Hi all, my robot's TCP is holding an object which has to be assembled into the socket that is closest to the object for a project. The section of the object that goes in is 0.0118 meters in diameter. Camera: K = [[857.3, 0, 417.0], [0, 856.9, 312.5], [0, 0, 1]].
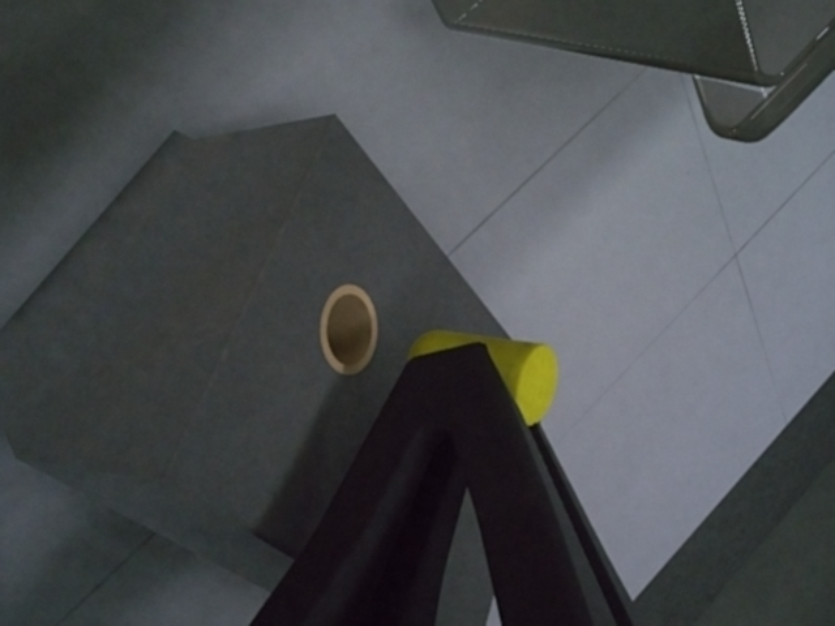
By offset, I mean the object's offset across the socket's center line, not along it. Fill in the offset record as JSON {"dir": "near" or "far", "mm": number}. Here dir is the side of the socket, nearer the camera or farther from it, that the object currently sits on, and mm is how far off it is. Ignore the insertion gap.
{"dir": "near", "mm": 0.8}

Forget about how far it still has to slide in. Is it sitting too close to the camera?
Yes

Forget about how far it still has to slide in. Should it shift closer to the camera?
No

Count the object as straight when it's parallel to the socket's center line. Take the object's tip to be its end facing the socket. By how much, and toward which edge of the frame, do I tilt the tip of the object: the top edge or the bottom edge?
10.0° toward the bottom edge

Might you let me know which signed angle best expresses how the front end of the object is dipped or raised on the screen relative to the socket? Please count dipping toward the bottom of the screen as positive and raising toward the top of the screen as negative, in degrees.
-10.0°

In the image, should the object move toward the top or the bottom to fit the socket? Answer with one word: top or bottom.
top

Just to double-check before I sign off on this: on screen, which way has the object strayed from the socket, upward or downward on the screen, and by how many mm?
Downward, 4.4 mm
